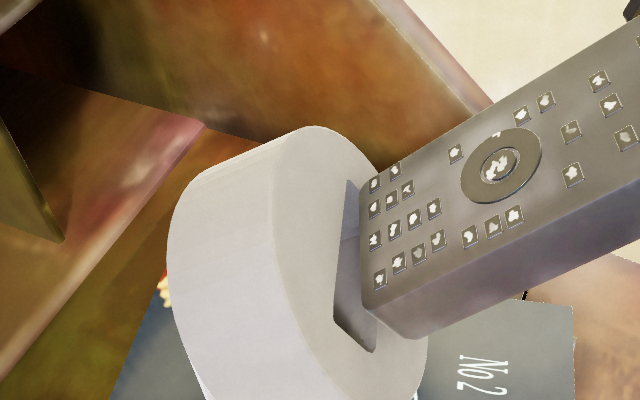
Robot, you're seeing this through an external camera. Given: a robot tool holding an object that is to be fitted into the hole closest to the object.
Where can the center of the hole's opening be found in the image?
(360, 263)
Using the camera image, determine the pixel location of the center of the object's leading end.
(379, 262)
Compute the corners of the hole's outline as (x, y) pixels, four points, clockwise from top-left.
(347, 176), (383, 218), (375, 359), (331, 319)
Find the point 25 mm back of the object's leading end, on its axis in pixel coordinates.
(440, 229)
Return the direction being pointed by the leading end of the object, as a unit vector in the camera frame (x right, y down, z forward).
[-0.75, 0.46, 0.47]
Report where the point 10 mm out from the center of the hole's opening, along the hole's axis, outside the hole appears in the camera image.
(386, 255)
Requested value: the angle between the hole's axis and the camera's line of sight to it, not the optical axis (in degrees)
63
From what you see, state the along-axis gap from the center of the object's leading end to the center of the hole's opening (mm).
4.2
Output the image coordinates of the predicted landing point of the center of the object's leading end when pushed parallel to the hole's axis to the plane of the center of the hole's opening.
(368, 265)
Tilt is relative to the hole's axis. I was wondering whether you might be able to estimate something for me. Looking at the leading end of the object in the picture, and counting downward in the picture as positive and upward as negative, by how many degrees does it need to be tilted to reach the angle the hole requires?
-10°
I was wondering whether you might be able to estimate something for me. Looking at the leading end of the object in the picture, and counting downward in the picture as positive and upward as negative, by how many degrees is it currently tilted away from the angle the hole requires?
+10°
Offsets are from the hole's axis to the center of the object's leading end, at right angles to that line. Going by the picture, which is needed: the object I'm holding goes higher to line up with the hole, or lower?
higher
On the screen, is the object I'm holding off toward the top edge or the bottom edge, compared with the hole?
bottom
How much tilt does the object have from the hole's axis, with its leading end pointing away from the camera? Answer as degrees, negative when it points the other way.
+1
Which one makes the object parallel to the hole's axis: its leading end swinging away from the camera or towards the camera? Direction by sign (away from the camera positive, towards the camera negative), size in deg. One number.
-1
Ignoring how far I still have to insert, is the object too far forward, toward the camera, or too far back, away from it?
It's too far back.
